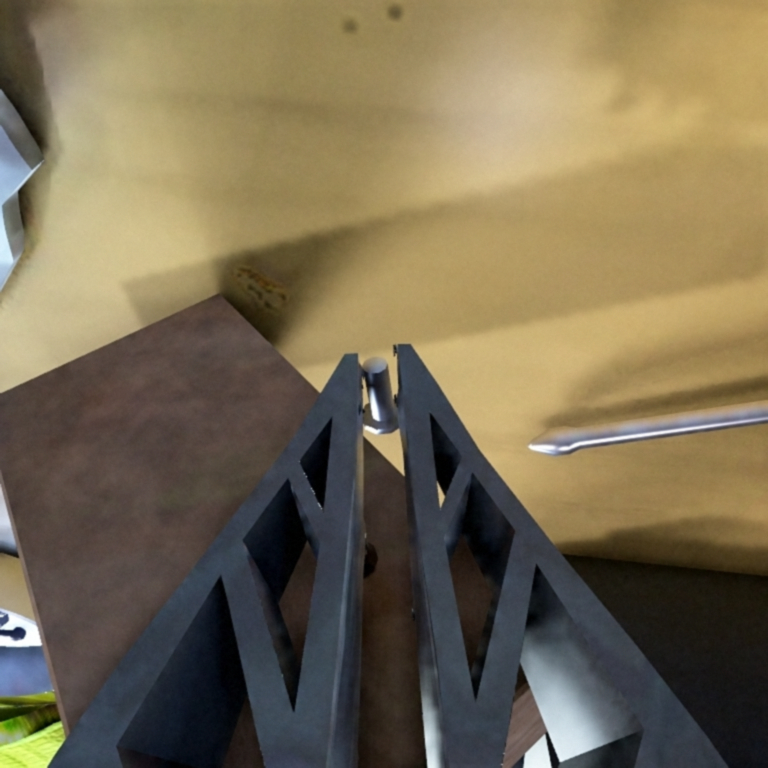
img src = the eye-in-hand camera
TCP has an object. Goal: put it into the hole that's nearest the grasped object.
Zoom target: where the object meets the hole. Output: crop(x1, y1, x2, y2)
crop(240, 340, 600, 700)
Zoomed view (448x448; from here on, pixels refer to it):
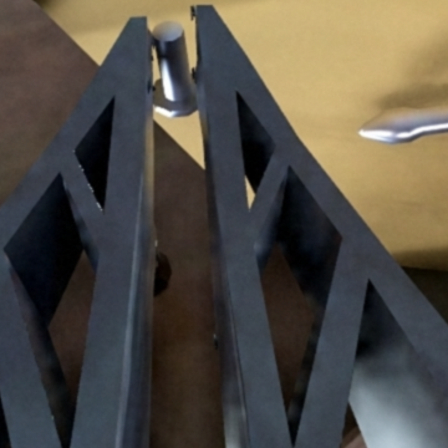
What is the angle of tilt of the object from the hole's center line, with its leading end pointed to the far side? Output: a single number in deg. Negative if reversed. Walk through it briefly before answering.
If it were straight, the object would be seen about 44° from end-on
It's seen about 43° from end-on
Its rear end leans 44 - 43 = 1° to the near side, so its leading end points to the far side
Final answer: 1
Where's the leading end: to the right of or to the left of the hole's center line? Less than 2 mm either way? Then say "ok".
right
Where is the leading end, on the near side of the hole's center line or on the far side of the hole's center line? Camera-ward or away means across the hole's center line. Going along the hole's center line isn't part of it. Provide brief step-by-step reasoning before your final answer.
Leading end at [180, 103], hole at [141, 273]
Gap along the axis ≈ 15.6 mm
Pushed straight in, it lands at [197, 199]
Its miss has a component of 57.7 px to the far side
Scale that way ≈ 7.99 px/mm
Offset = 57.7 / 7.99 = 7.2 mm
Final answer: far side
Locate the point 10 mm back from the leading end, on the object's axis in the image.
[167, 25]
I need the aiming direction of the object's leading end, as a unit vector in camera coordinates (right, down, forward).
[0.11, 0.72, 0.68]
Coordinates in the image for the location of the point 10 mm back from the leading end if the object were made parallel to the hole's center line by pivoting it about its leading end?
[166, 24]
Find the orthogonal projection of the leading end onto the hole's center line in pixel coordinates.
[113, 180]
